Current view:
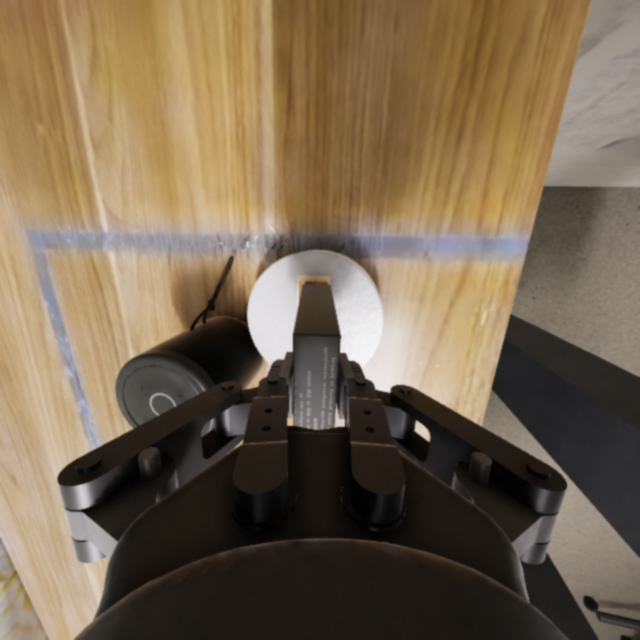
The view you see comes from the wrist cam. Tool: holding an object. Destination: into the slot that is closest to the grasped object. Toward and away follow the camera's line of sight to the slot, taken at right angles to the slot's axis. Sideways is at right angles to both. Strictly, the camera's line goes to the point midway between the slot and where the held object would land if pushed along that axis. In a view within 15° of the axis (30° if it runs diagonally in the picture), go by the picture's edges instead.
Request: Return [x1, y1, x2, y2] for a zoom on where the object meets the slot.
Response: [220, 250, 430, 460]
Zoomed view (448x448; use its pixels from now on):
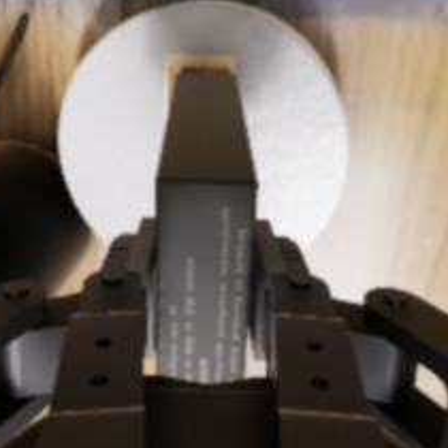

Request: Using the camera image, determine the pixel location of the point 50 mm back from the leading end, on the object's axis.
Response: x=203, y=223

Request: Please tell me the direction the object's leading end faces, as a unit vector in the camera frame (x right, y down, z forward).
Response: [-0.01, -0.38, 0.93]

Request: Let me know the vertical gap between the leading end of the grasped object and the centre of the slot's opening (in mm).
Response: 5 mm

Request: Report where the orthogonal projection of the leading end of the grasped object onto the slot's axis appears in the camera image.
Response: x=196, y=159

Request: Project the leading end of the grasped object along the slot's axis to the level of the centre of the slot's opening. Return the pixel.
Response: x=205, y=155

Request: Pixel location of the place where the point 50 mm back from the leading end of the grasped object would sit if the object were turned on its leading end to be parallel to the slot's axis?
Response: x=176, y=209

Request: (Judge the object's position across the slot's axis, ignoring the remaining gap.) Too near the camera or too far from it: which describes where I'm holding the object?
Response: Too near the camera.

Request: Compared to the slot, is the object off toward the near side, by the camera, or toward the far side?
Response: Toward the near side, 2 mm.

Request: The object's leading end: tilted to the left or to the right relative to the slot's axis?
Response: left

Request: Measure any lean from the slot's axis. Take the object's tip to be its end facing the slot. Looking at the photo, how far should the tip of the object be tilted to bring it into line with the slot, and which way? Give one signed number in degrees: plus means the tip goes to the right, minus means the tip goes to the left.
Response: 10.7°

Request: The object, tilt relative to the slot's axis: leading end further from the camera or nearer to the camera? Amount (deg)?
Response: nearer, 0.3 deg
